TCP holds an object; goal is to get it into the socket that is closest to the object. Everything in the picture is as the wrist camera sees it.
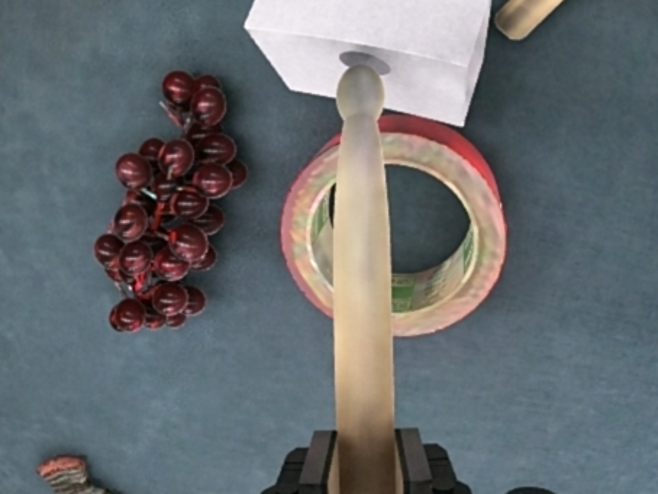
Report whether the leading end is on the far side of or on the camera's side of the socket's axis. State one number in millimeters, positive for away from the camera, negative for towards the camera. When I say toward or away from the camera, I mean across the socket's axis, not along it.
-9.9
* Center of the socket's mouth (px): x=364, y=63

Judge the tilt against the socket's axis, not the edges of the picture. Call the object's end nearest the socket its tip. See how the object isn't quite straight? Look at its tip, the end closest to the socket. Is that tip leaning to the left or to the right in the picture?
Left

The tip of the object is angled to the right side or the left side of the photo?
It is angled to the left side.
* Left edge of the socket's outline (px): x=338, y=56
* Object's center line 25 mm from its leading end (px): x=360, y=132
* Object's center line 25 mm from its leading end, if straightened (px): x=337, y=135
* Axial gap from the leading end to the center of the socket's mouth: 5.4 mm
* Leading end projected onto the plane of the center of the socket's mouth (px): x=365, y=51
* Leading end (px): x=360, y=65
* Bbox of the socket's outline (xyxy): [339, 51, 390, 75]

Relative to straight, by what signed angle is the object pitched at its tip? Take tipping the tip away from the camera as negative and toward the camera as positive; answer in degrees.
-13°

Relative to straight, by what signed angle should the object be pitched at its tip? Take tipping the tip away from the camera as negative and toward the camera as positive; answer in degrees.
+13°
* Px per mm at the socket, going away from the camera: 1.1
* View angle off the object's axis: 56°
